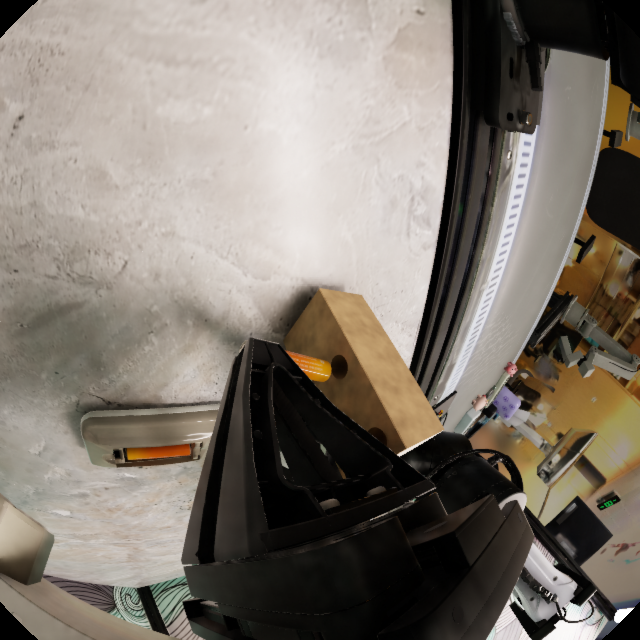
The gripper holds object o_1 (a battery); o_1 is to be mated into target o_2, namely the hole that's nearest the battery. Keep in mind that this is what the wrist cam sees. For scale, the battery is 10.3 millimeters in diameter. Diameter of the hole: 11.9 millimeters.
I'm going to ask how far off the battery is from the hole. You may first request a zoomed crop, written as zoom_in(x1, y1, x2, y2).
zoom_in(260, 320, 360, 420)
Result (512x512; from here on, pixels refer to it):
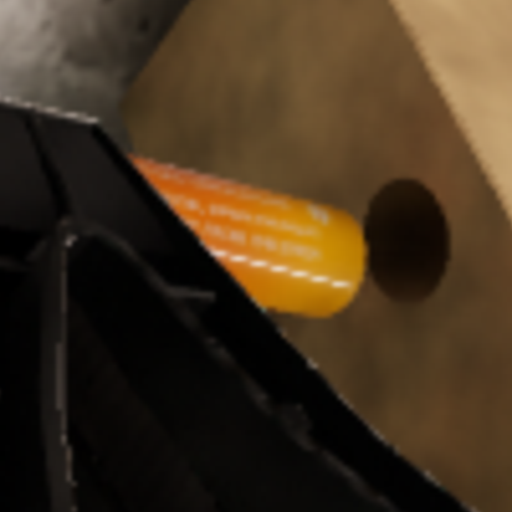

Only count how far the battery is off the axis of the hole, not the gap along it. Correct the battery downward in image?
No

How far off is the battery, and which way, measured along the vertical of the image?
1.6 mm toward the bottom

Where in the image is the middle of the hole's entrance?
(404, 241)

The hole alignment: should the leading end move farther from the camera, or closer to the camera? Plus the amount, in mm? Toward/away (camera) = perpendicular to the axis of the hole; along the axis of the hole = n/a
Closer, 3.6 mm

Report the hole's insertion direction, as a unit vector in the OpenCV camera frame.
[0.77, 0.05, 0.63]

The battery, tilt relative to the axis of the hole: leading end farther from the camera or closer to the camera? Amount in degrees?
Farther, 2 degrees

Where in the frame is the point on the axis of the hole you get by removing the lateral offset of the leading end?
(357, 244)

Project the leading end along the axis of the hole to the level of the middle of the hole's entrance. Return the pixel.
(380, 260)

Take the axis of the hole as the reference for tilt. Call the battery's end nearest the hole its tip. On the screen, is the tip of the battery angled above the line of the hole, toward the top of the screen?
No

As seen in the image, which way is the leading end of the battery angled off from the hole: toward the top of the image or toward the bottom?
bottom

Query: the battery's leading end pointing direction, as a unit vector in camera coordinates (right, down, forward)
[0.74, 0.27, 0.61]

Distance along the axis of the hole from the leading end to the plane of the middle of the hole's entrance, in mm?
6.0 mm

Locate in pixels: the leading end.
(332, 263)

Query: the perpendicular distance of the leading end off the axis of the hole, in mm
4.0 mm
